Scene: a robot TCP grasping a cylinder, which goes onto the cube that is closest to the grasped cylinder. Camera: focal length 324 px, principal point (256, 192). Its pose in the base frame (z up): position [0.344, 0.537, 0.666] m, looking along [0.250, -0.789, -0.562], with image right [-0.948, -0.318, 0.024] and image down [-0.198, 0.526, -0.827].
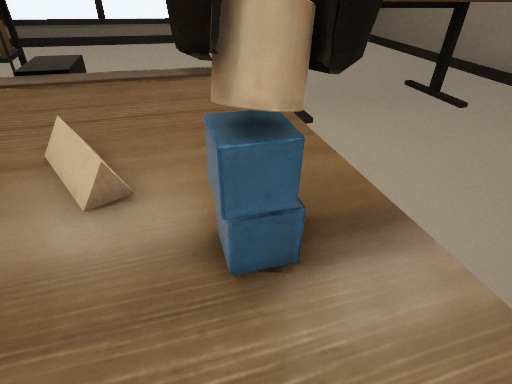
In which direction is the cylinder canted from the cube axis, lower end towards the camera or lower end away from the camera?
Towards
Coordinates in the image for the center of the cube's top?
(251, 124)
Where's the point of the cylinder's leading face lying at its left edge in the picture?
(210, 102)
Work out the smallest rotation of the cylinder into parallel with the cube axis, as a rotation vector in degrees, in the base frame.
[-14, -1, 0]
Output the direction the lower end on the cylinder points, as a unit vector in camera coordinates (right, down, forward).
[-0.08, 0.94, 0.34]
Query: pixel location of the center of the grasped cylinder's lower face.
(257, 106)
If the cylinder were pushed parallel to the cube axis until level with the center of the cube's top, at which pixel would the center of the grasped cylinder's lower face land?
(256, 128)
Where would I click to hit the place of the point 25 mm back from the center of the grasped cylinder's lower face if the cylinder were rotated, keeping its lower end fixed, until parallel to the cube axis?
(259, 17)
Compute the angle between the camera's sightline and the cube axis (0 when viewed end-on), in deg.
67.6°
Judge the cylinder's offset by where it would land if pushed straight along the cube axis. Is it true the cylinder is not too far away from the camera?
Yes
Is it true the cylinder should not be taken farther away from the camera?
No
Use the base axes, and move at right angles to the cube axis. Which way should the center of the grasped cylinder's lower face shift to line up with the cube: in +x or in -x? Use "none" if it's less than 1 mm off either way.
+x
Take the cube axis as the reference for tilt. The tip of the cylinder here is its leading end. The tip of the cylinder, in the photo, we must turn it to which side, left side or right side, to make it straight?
right
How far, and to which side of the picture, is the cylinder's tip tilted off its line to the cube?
3.1° to the left
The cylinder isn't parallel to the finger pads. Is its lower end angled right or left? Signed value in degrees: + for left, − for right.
0.1
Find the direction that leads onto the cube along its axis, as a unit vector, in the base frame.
[0.00, 0.00, -1.00]
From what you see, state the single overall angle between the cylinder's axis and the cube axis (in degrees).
14.5°
